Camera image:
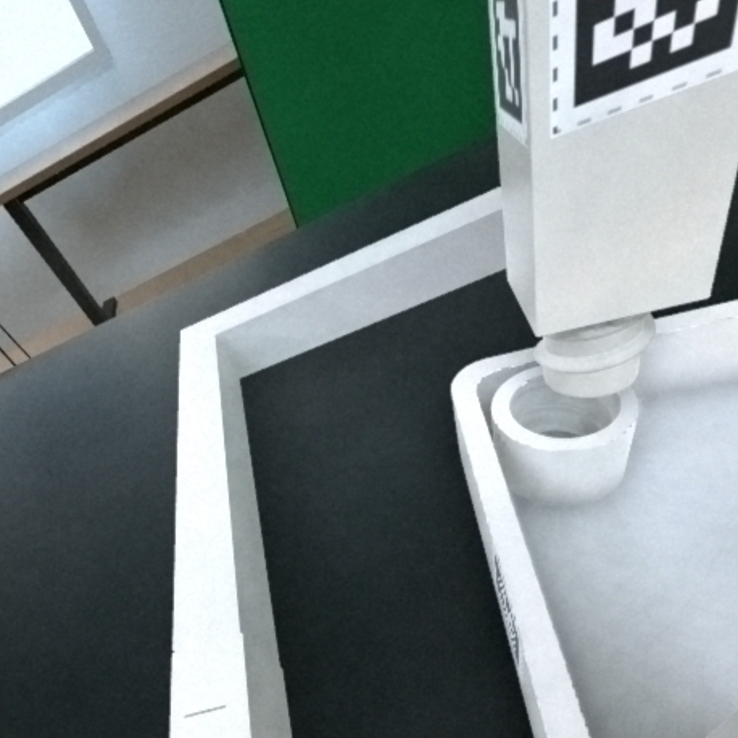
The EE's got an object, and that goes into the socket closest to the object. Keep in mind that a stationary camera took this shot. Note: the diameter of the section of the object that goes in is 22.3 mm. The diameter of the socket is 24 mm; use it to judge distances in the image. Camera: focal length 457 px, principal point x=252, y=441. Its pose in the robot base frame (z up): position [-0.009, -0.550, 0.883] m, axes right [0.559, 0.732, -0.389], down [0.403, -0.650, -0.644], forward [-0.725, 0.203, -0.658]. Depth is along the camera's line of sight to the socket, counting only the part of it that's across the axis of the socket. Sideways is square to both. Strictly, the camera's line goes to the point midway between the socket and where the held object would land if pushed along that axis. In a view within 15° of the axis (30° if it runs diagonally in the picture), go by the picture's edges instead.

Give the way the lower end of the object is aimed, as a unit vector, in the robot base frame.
[0.08, -0.06, -0.99]
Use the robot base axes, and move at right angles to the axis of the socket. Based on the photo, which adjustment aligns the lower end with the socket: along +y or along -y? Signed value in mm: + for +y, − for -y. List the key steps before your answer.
Move right ≈ -5.2 mm, along [0.90, 0.43, 0.00]
Move to the far side ≈ -8.6 mm, along [-0.43, 0.90, 0.00]
y: -5.2 × 0.43 + -8.6 × 0.9 = -10.0 mm
Answer: -10.0
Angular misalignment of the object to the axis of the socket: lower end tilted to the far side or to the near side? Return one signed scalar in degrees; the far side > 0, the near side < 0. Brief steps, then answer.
If it were straight, the object would be seen about 47° from end-on
It's seen about 52° from end-on
Its rear end leans 52 - 47 = 5° to the far side, so its lower end points to the near side
Answer: -5
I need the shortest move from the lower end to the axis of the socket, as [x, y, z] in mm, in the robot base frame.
[-1.0, -10.0, 0.0]
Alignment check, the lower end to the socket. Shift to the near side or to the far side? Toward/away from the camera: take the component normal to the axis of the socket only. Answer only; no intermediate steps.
near side
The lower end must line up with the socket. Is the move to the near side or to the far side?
near side
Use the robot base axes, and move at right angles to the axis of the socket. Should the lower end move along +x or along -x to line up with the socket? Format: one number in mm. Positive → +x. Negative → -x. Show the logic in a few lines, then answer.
Move right ≈ -5.2 mm, along [0.90, 0.43, 0.00]
Move to the far side ≈ -8.6 mm, along [-0.43, 0.90, 0.00]
x: -5.2 × 0.9 + -8.6 × -0.43 = -1.0 mm
Answer: -1.0
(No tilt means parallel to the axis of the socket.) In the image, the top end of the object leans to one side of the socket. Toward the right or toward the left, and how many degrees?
Toward the left, 3°
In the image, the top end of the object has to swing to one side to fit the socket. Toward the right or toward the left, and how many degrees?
Toward the right, 3°
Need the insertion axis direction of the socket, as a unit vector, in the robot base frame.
[0.00, 0.00, -1.00]
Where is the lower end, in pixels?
x=588, y=375
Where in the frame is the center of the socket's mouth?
x=562, y=403
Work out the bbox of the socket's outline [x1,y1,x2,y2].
[509, 372, 619, 438]
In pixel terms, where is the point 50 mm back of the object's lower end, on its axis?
x=598, y=179
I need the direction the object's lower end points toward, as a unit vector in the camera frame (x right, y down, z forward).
[0.39, 0.71, 0.58]
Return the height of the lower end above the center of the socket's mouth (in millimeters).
2.1 mm
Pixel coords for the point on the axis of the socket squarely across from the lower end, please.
x=562, y=398
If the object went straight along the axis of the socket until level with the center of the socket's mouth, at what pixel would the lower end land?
x=587, y=381
